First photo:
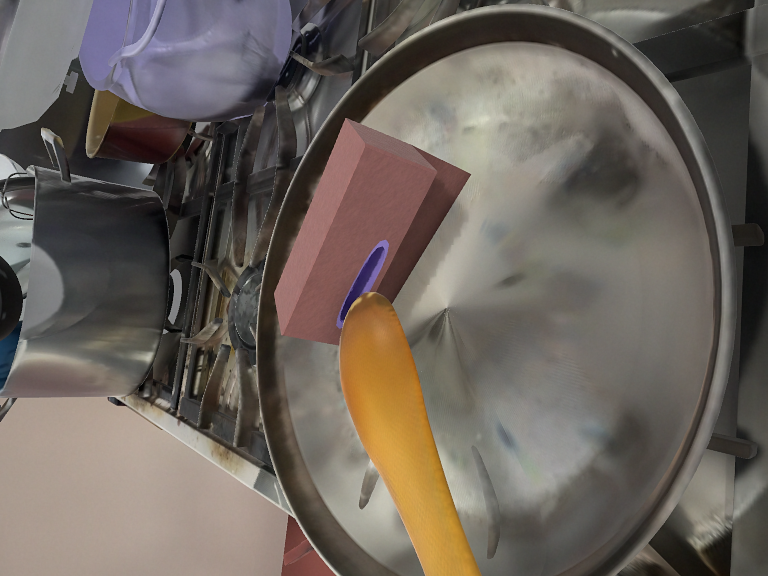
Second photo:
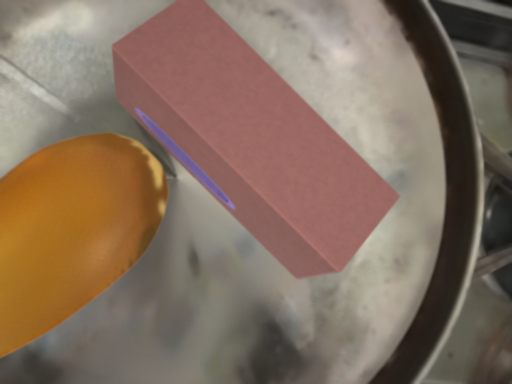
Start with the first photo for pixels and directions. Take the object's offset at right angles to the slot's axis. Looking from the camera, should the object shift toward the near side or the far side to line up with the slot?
Near side
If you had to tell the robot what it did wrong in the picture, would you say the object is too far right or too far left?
I'd say it's too far left.
